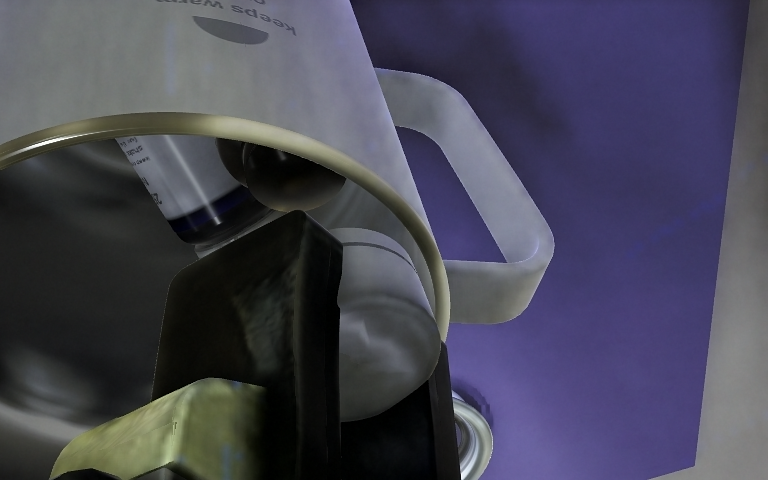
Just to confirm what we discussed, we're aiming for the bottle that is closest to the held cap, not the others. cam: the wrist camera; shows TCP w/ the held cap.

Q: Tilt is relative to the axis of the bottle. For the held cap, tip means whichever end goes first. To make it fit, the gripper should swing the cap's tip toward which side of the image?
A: Right
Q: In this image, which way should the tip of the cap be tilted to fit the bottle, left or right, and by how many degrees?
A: Right, 3 degrees
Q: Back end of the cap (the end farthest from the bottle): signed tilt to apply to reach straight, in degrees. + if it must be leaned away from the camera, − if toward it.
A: 3°
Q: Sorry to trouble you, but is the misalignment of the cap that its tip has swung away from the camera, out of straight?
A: Yes
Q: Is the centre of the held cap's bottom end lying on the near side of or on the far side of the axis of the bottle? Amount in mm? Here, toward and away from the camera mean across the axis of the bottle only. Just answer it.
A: near side, 2 mm
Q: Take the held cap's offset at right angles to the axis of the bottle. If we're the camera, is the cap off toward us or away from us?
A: toward us
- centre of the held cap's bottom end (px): (335, 291)
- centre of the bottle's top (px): (297, 172)
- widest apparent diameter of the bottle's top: 104 px
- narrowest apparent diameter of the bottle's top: 82 px
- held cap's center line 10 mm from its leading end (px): (352, 345)
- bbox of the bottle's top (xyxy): [245, 129, 348, 212]
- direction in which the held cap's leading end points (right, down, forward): [-0.25, -0.61, 0.75]
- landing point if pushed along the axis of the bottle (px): (307, 161)
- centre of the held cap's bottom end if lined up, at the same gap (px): (323, 303)
